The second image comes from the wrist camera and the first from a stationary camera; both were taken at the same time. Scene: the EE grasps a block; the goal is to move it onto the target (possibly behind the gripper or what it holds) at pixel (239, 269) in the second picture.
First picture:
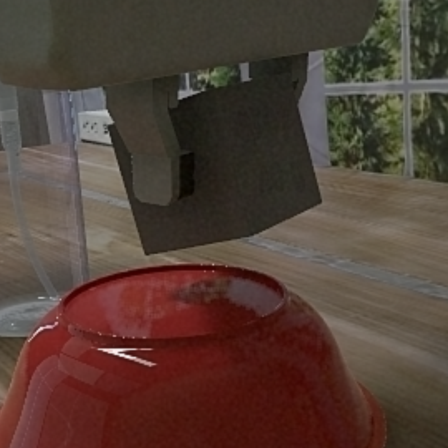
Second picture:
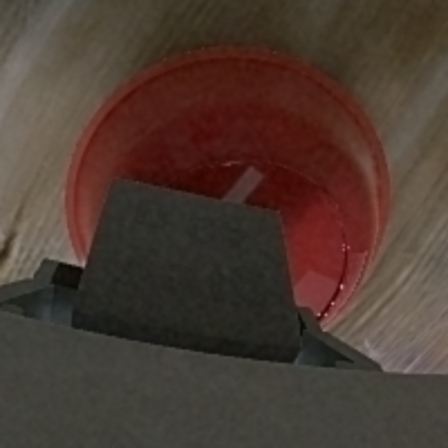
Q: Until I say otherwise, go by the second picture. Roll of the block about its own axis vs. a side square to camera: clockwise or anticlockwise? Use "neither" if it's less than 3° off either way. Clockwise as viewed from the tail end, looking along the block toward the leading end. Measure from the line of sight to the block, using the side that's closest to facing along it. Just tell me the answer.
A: clockwise
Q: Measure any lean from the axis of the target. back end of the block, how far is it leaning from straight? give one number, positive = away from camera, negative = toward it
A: +14°
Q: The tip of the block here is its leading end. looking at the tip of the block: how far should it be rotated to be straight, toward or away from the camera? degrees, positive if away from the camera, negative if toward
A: +14°
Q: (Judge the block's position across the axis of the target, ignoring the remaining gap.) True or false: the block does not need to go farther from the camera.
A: False
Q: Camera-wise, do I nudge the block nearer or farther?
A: farther
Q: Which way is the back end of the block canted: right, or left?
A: It's canted left.
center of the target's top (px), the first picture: (172, 298)
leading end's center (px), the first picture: (234, 229)
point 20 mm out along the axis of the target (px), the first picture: (169, 249)
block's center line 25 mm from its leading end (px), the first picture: (217, 169)
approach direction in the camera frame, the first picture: [0.07, 0.95, 0.30]
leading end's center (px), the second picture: (179, 256)
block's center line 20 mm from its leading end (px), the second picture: (176, 300)
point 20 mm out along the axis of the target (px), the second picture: (244, 296)
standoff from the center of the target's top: 23.0 mm
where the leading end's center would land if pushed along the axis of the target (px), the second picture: (181, 227)
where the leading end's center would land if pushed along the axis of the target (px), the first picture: (236, 284)
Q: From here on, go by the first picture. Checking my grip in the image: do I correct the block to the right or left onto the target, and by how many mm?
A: Left, 25.9 mm
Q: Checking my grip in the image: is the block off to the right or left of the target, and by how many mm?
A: Right, 25.9 mm
